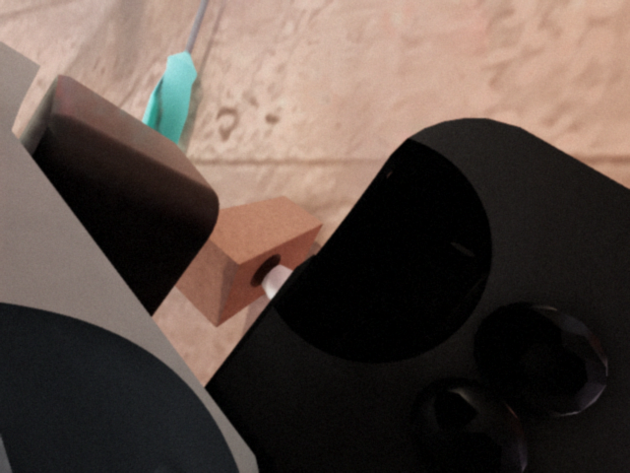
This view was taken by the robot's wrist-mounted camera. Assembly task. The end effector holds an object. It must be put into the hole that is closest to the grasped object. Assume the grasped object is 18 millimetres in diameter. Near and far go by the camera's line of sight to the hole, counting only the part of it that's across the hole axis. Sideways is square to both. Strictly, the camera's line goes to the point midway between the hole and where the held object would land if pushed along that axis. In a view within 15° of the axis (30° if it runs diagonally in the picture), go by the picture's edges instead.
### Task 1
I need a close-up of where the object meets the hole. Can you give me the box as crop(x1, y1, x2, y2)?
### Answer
crop(200, 220, 300, 320)
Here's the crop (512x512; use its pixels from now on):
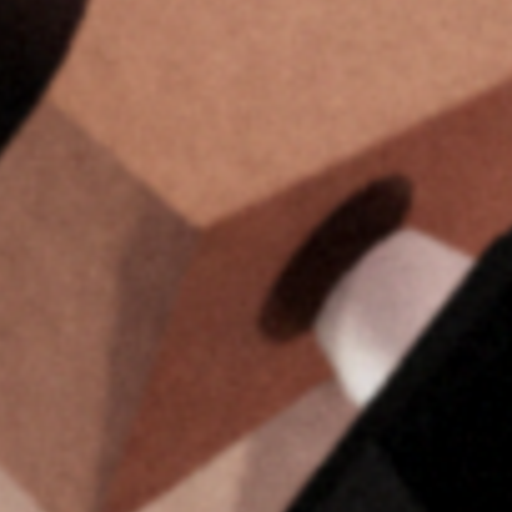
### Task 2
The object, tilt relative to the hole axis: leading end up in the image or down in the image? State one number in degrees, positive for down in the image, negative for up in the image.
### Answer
-2
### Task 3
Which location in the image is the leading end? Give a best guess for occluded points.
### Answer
(367, 284)
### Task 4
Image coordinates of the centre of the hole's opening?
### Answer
(339, 259)
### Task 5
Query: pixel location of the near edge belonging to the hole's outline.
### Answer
(309, 234)
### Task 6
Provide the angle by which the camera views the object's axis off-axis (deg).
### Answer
72
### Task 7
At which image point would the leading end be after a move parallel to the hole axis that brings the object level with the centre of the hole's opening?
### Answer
(338, 259)
